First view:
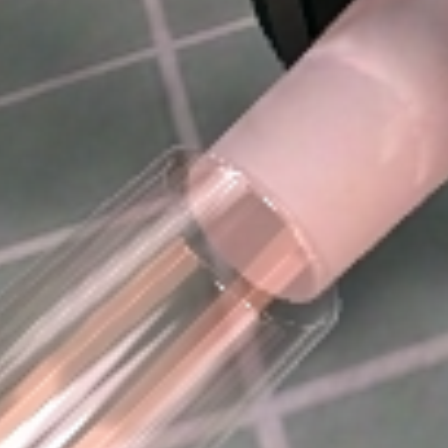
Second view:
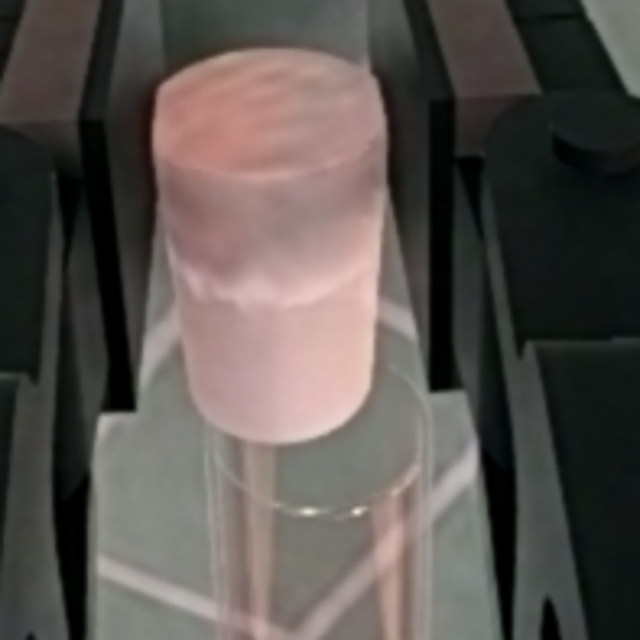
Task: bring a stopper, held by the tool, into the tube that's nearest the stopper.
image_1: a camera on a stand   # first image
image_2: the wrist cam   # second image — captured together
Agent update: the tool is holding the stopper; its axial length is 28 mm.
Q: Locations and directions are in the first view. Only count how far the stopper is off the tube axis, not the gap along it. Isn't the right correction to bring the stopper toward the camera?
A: Yes
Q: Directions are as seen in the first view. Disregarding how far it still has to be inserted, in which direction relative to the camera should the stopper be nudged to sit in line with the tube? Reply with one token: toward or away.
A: toward
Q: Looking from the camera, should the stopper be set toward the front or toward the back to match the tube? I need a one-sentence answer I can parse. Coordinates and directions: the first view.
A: It should be set toward the front.
